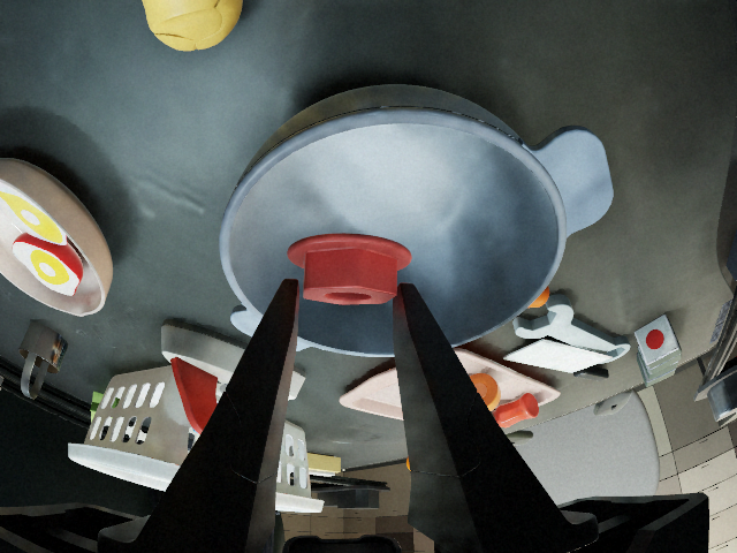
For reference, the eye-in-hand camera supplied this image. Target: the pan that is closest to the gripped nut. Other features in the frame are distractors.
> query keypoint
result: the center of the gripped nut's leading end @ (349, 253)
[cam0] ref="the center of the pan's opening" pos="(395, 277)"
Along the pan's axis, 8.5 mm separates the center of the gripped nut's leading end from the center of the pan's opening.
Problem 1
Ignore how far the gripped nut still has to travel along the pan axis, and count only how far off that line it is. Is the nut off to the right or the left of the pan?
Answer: It's off to the left.
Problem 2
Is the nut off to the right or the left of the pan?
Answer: It's off to the left.
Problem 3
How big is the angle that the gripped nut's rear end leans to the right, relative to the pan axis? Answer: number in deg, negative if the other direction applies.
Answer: -3
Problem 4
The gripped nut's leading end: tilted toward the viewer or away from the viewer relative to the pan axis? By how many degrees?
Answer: 26° toward
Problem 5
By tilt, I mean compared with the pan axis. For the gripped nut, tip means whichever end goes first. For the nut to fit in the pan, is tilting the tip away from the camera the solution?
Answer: Yes
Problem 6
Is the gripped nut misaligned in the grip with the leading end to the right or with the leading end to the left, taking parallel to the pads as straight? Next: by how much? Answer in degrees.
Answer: 1° right
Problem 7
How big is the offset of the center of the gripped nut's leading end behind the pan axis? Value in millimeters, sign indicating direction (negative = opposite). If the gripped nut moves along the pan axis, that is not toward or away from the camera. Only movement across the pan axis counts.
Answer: -22
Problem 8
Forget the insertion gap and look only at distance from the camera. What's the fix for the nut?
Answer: Move it away from the camera.
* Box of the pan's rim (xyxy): [229, 123, 556, 354]
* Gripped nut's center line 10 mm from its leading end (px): (348, 288)
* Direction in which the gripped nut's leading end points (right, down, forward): [0.02, -0.97, 0.23]
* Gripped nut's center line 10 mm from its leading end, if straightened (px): (348, 281)
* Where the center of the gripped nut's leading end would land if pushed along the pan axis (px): (350, 232)
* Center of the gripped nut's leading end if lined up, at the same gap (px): (397, 298)
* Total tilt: 26°
